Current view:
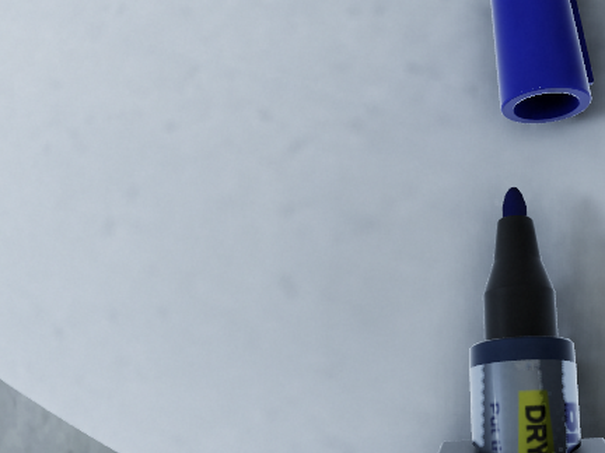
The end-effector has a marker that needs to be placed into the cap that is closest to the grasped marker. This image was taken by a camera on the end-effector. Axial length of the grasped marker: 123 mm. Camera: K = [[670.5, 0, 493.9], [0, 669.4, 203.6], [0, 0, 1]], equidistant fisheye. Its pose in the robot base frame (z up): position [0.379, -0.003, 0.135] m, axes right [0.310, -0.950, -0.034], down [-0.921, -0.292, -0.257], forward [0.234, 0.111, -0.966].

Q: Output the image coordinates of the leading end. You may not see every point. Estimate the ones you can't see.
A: (513, 187)
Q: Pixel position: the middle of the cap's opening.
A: (546, 106)
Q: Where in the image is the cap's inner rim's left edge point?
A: (513, 111)
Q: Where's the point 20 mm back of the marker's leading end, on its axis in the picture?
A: (518, 289)
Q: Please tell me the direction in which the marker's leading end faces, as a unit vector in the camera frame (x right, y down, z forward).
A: [-0.04, -0.93, 0.37]
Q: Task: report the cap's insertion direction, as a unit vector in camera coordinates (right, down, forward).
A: [-0.11, -0.96, 0.26]
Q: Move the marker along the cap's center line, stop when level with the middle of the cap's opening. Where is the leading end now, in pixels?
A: (502, 106)
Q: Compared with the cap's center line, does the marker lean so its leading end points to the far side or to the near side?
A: Far side
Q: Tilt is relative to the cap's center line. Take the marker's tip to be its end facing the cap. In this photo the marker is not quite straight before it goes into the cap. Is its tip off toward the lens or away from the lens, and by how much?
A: Away from the lens, 7°
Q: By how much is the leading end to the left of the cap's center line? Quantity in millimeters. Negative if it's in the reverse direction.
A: 9
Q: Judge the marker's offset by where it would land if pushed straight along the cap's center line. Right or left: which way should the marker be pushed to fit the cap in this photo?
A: It should be pushed to the right.
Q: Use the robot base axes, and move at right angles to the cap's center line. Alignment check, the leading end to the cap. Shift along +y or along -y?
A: -y
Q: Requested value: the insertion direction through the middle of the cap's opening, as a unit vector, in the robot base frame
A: [0.91, 0.41, 0.00]
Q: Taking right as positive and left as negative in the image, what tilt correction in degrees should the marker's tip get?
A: -3°
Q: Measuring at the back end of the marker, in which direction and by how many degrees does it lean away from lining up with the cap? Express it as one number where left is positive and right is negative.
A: +3°
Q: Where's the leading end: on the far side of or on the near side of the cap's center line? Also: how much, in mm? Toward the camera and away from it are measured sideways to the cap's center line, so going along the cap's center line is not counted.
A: 3 mm to the near side
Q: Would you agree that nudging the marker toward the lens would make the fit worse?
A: Yes
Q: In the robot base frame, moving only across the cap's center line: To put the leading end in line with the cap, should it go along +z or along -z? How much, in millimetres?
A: 3 mm -z
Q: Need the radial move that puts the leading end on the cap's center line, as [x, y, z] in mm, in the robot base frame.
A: [3.7, -8.0, -2.8]
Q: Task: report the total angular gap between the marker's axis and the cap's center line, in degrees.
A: 8
